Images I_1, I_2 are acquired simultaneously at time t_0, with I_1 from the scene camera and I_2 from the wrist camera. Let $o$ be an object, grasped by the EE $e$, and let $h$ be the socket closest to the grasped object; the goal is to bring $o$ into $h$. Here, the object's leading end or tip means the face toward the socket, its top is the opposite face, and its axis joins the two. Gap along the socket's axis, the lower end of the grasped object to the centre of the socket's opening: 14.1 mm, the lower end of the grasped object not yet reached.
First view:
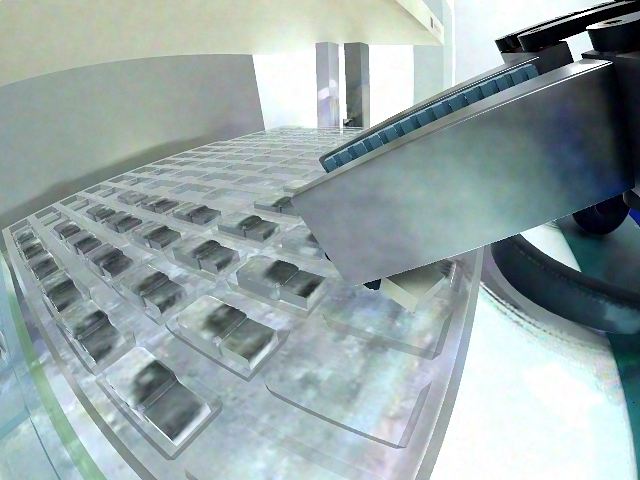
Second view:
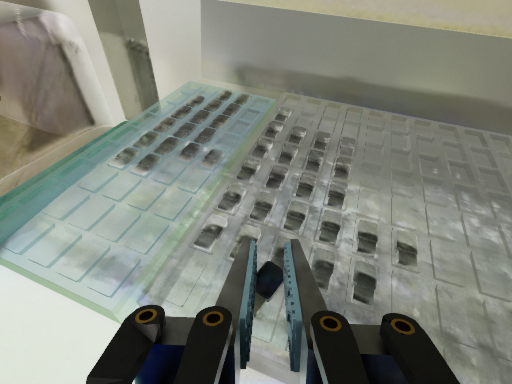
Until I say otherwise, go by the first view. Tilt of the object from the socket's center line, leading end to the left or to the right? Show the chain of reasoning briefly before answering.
Leading end at [379, 274]
10 mm back along its center line: [386, 241]
If it were straight, that would be at [382, 239]
The difference has a component of 4.9 px to the right
At about 4.22 px/mm, that's 4.9 / 4.22 = 1.2 mm
Its top leans asin(1.2 / 10) = 7° that way, so its leading end points to the left
=> left

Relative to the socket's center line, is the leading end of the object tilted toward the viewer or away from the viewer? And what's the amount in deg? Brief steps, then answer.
Leading end at [379, 274]
10 mm back along its center line: [386, 241]
If it were straight, that would be at [382, 239]
The difference has a component of 1.5 px toward the viewer
At about 2.01 px/mm, that's 1.5 / 2.01 = 0.7 mm
Its top leans asin(0.7 / 10) = 4° that way, so its leading end points away from the viewer
=> away, 4 deg

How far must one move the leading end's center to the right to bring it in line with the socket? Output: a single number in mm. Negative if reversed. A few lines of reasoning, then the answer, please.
Leading end at [379, 274], socket at [390, 312]
Gap along the axis ≈ 14.1 mm
Pushed straight in, it lands at [376, 315]
Its miss has a component of 13.4 px to the left
Scale that way ≈ 3.54 px/mm
Offset = 13.4 / 3.54 = 3.8 mm
=> 3.8

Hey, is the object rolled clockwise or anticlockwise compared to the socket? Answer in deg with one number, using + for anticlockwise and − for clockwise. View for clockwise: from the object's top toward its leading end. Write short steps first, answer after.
Across its leading end, its midline runs from [339, 247] to [425, 305]
Matched to the socket, that would run from [329, 255] to [433, 294]
So it's rolled about 19° clockwise
=> -19
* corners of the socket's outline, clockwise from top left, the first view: [349, 279], [454, 306], [440, 353], [319, 315]
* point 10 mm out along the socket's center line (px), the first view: [393, 284]
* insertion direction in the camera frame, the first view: [0.04, 0.88, 0.47]
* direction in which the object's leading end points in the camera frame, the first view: [-0.05, 0.83, 0.56]
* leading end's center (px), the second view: [262, 290]
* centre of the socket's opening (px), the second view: [264, 307]
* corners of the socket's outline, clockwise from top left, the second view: [258, 276], [287, 287], [270, 344], [237, 330]
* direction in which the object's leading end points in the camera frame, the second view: [0.04, 0.64, 0.77]
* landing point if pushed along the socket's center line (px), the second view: [261, 300]
